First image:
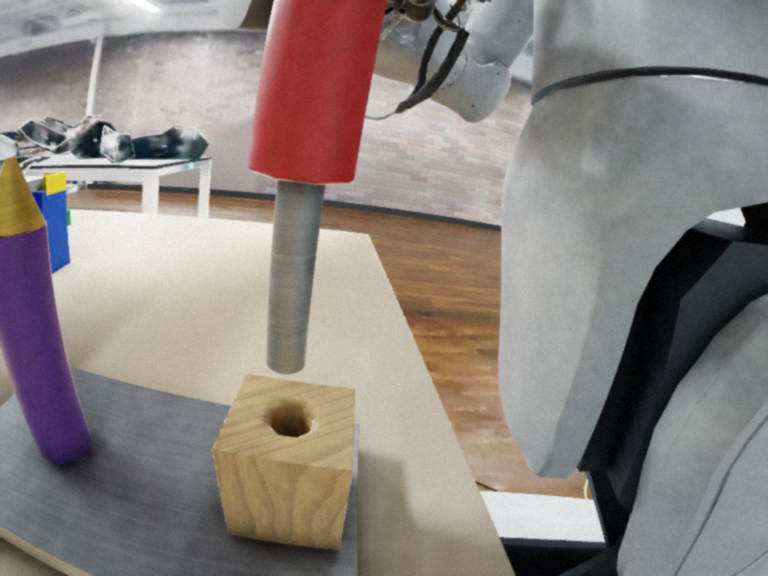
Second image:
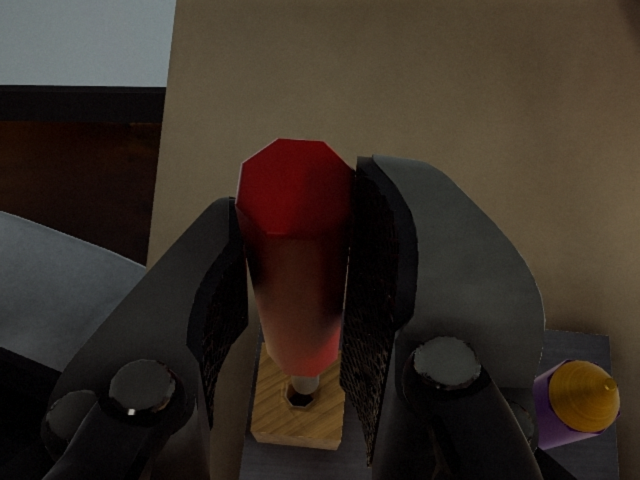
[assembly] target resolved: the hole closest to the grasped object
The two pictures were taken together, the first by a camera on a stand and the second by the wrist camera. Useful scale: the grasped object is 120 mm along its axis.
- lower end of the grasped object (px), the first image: (285, 364)
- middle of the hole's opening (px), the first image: (291, 416)
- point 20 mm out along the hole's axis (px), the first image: (294, 344)
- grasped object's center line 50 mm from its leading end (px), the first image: (310, 118)
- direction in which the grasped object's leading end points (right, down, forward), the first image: [-0.18, 0.90, 0.40]
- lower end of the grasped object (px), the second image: (305, 381)
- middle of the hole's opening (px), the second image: (300, 390)
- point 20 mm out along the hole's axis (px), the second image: (299, 378)
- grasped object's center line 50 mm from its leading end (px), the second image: (303, 330)
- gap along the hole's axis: 14.9 mm
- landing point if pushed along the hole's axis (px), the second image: (305, 389)
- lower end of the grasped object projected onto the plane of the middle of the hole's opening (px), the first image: (283, 416)

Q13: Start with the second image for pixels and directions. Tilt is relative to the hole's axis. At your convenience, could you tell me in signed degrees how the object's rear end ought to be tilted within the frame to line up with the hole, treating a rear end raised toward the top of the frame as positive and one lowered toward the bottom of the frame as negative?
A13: -4°

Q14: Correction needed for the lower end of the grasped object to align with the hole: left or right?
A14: left

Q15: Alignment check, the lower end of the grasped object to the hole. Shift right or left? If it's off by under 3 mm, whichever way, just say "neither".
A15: neither

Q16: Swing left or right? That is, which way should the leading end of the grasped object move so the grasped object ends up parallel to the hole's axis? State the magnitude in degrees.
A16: left, 1°

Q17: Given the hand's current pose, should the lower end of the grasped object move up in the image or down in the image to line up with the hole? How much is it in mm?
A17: down, 0.1 mm

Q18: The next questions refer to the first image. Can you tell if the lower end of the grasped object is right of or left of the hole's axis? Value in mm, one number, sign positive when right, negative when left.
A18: -1.8
